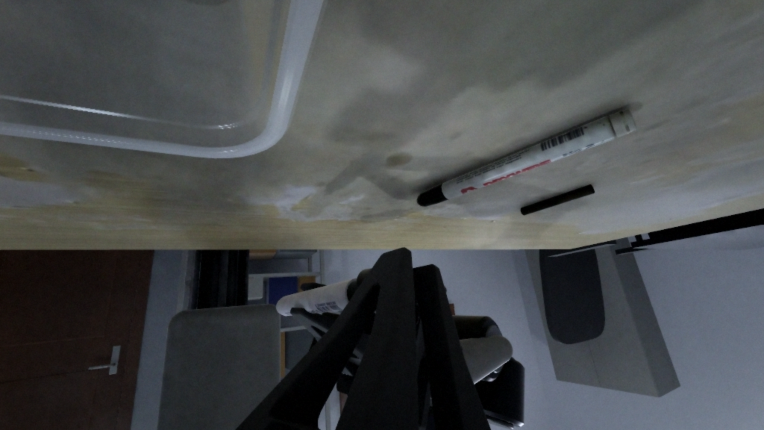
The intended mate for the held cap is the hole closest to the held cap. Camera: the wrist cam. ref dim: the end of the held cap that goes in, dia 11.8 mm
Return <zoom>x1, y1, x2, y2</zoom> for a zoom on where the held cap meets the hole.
<zoom>300, 230, 400, 330</zoom>
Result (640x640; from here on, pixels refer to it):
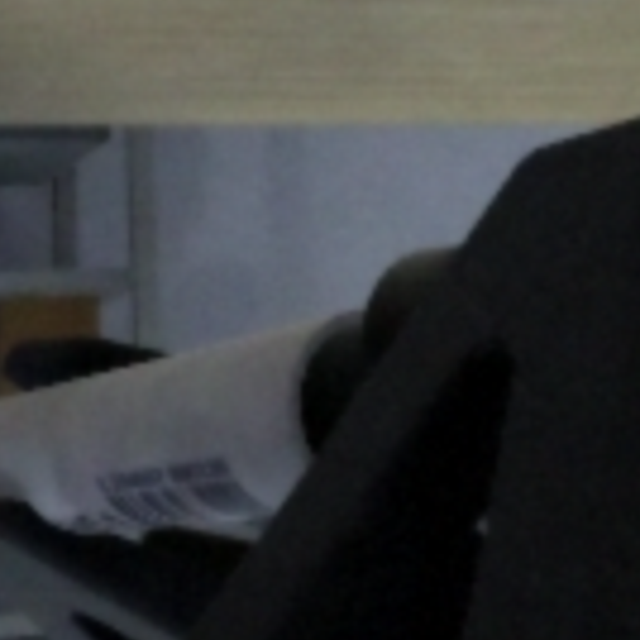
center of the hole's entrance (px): (373, 405)
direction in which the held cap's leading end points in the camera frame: [-0.55, 0.20, 0.81]
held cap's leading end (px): (431, 333)
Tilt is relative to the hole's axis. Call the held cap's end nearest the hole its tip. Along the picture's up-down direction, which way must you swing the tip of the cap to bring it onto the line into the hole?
Downward
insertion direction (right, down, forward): [-0.58, 0.29, 0.76]
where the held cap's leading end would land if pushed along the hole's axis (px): (367, 347)
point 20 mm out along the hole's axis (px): (532, 377)
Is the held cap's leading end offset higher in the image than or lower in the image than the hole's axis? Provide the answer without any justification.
higher
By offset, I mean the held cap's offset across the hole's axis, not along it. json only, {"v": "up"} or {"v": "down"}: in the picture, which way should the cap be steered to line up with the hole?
{"v": "down"}
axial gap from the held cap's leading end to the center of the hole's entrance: 0.009 m
